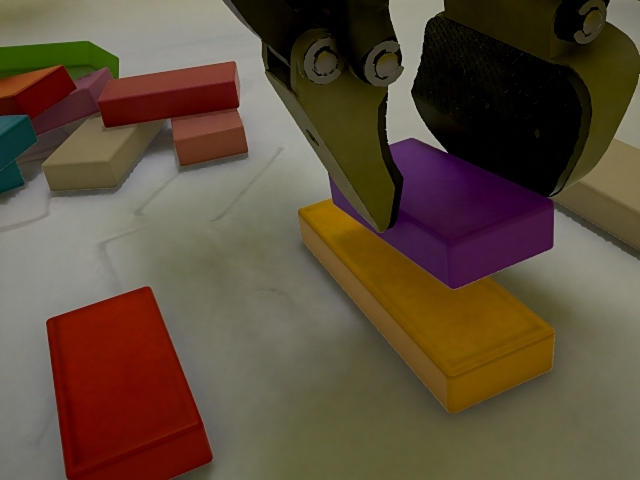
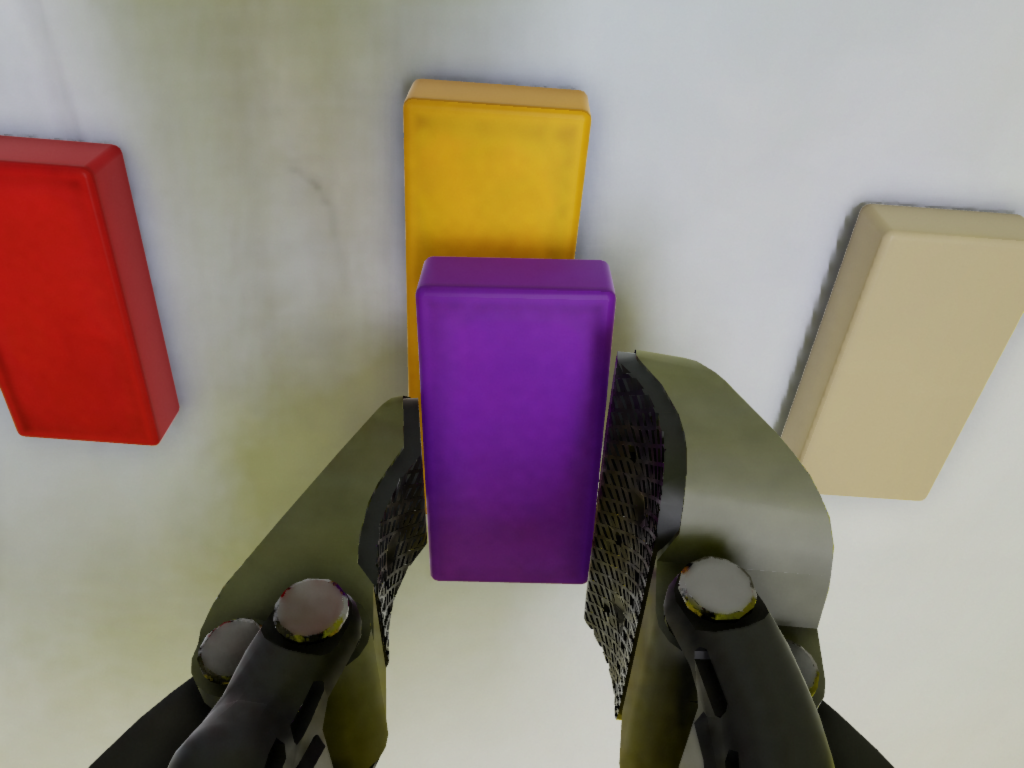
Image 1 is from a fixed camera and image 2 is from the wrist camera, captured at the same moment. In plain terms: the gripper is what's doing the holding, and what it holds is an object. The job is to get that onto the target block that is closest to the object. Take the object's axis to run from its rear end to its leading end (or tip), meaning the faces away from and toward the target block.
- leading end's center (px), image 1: (431, 224)
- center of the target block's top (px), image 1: (404, 258)
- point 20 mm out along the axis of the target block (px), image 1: (400, 195)
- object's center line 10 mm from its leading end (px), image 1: (428, 189)
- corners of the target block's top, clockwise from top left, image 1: (294, 208), (376, 181), (560, 329), (449, 377)
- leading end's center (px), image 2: (513, 412)
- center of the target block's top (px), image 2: (485, 350)
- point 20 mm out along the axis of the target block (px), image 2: (478, 417)
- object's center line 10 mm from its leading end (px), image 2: (512, 446)
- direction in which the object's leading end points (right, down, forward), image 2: [0.02, -0.53, 0.85]
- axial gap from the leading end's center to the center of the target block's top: 11.5 mm
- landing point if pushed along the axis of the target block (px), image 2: (514, 374)
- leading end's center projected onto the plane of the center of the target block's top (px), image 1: (433, 260)

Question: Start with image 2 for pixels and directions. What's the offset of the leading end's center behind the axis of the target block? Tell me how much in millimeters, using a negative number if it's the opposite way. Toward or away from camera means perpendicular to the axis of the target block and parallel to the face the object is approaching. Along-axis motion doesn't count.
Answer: +5.2

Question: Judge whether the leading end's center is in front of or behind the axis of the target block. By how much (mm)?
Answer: 5.2 mm behind

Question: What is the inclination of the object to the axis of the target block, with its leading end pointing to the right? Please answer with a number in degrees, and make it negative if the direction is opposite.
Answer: 0

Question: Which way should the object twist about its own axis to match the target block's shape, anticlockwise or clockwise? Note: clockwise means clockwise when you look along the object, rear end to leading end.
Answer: clockwise
